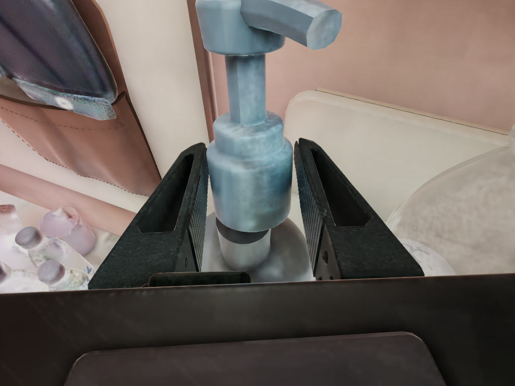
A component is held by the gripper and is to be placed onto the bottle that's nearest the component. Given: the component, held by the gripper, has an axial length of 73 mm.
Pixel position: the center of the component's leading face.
(252, 206)
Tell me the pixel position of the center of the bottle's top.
(243, 218)
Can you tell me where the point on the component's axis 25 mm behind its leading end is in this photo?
(249, 149)
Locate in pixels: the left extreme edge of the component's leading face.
(214, 208)
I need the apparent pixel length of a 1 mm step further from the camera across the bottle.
2.0
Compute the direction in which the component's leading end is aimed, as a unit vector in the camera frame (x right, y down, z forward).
[0.03, 0.80, 0.60]
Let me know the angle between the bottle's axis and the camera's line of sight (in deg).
31
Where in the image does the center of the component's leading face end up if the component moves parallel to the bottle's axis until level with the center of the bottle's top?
(252, 221)
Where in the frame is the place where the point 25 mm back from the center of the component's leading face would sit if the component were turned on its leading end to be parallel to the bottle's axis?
(252, 164)
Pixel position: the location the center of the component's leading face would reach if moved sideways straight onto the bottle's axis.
(243, 203)
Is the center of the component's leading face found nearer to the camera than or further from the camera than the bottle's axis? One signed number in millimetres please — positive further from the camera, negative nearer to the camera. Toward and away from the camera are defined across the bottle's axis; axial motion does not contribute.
-2
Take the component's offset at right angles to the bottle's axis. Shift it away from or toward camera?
Away
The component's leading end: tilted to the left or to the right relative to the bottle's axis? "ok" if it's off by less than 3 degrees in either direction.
ok
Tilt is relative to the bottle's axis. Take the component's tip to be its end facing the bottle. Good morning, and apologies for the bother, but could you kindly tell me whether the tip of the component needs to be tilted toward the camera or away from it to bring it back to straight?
Away
